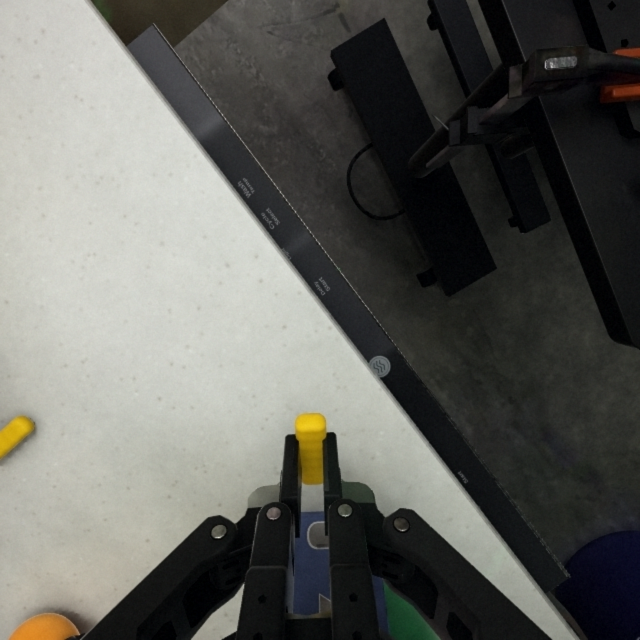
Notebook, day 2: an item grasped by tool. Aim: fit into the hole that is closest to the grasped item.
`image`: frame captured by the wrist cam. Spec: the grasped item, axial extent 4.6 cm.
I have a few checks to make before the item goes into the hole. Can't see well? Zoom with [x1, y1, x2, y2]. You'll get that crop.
[210, 380, 410, 580]
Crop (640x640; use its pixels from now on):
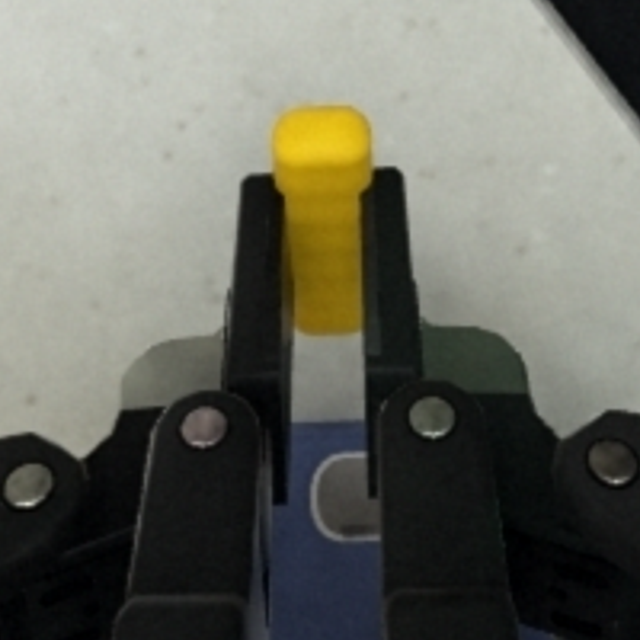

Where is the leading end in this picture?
(331,316)

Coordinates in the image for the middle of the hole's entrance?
(366,495)

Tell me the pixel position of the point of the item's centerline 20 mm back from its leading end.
(327,238)

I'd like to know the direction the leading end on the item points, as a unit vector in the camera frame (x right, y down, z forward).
[0.02, 0.81, 0.58]

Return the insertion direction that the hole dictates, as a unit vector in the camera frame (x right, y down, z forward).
[0.01, 0.79, 0.61]

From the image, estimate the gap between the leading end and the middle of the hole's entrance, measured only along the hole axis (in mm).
43

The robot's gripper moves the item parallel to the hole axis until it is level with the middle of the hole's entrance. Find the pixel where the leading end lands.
(337,446)

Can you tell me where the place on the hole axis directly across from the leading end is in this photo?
(364,367)

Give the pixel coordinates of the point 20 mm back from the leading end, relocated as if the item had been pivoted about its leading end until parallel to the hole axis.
(327,242)

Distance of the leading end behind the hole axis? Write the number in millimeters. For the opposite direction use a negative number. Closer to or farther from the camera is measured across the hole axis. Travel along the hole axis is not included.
8

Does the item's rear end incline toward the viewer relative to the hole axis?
no

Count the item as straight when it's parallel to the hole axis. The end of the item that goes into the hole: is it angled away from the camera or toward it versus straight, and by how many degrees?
Toward the camera, 2°
